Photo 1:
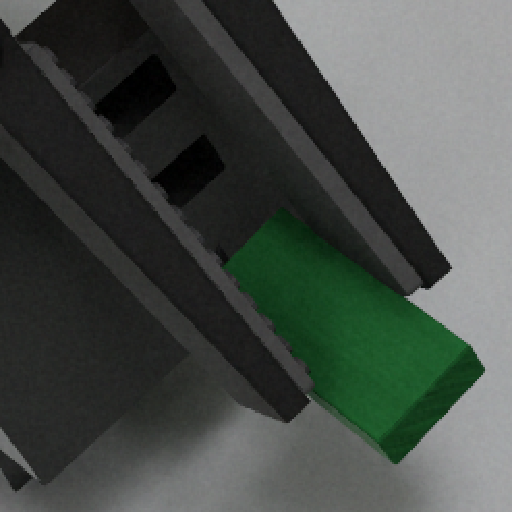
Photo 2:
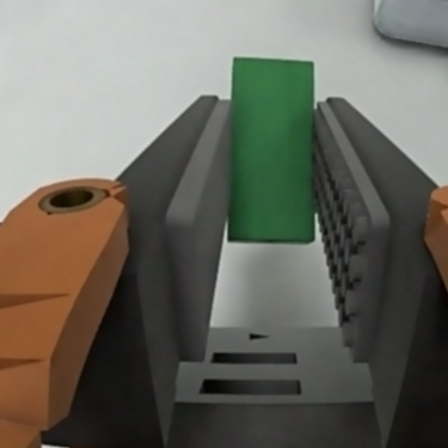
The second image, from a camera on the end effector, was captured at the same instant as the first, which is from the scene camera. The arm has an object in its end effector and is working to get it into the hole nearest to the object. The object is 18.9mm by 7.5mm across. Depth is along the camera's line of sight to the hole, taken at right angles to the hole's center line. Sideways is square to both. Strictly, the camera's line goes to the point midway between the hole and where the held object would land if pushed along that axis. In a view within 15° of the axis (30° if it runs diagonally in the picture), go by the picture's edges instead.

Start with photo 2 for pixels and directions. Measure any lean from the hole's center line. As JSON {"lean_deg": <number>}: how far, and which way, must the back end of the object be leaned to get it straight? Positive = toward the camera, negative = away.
{"lean_deg": 11.1}

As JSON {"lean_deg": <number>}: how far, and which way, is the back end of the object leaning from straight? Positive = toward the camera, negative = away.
{"lean_deg": -11.1}

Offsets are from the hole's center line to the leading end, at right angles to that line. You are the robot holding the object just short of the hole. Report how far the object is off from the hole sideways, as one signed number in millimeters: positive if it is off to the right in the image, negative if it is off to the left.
+3.8 mm

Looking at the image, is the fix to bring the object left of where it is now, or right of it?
The fix is to bring it left.

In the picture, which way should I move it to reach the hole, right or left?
left
